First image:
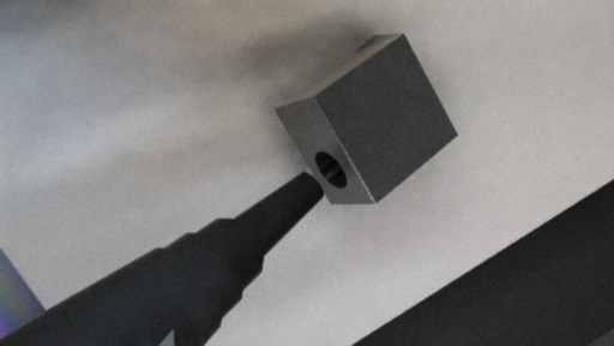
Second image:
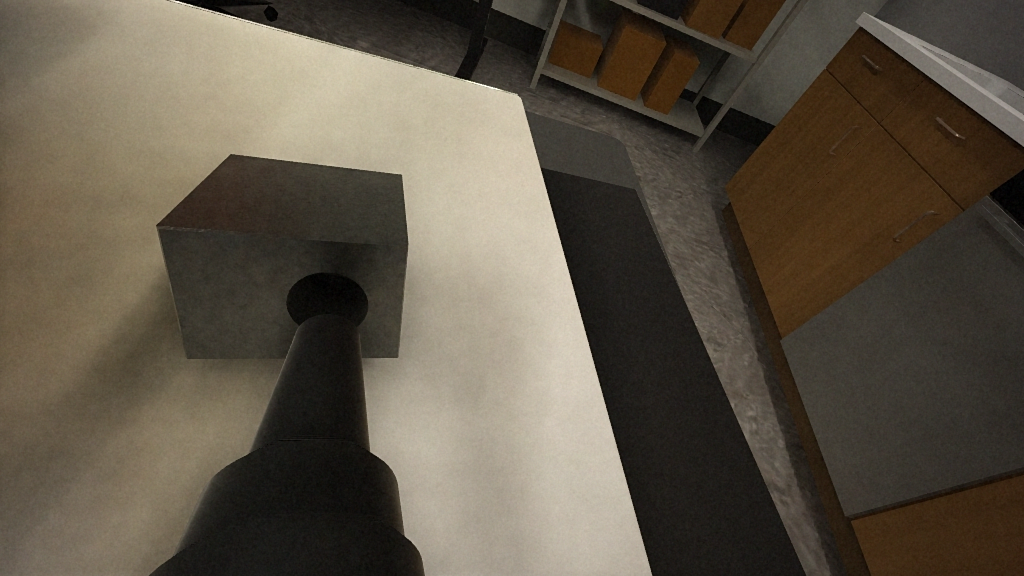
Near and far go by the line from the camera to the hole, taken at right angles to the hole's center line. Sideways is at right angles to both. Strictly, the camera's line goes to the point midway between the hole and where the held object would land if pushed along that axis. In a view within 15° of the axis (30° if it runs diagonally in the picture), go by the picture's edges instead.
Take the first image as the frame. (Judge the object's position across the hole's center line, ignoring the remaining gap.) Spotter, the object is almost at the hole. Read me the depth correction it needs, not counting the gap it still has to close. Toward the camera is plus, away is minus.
+1.8 mm
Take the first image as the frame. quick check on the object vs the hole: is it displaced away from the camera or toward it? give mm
away from the camera, 1.8 mm
